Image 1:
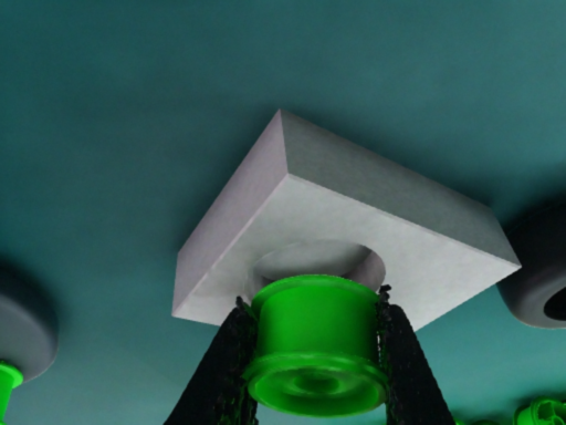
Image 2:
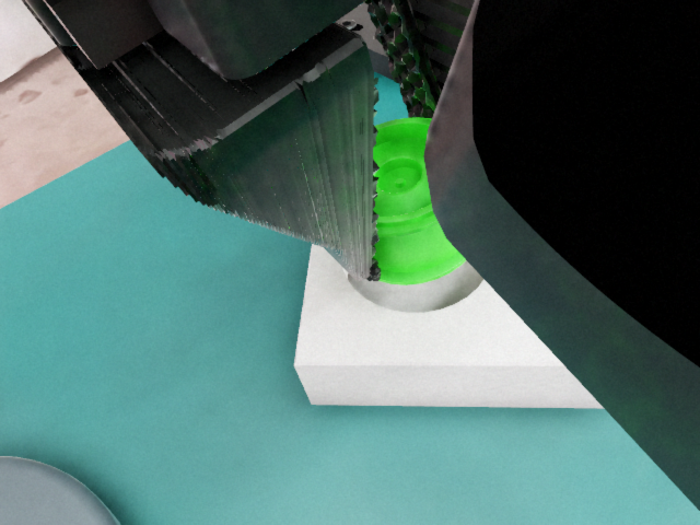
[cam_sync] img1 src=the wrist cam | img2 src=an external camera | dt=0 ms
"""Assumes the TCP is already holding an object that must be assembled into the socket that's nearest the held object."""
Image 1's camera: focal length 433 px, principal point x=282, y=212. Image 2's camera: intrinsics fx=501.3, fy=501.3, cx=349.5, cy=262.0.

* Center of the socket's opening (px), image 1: x=314, y=283
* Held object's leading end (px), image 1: x=317, y=308
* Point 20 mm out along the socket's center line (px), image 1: x=325, y=354
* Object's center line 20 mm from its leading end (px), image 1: x=316, y=386
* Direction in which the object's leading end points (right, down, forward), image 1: [0.07, -0.73, 0.68]
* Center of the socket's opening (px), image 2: x=414, y=250
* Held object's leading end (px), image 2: x=413, y=229
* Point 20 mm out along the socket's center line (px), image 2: x=412, y=193
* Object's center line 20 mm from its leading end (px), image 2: x=397, y=172
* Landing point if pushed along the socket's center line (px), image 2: x=413, y=249
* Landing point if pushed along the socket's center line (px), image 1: x=314, y=282
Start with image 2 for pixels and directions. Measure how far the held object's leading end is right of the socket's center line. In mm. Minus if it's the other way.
0
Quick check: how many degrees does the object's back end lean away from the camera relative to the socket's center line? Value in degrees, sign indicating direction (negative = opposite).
-3.4
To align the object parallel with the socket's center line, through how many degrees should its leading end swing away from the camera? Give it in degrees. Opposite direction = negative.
-3.4
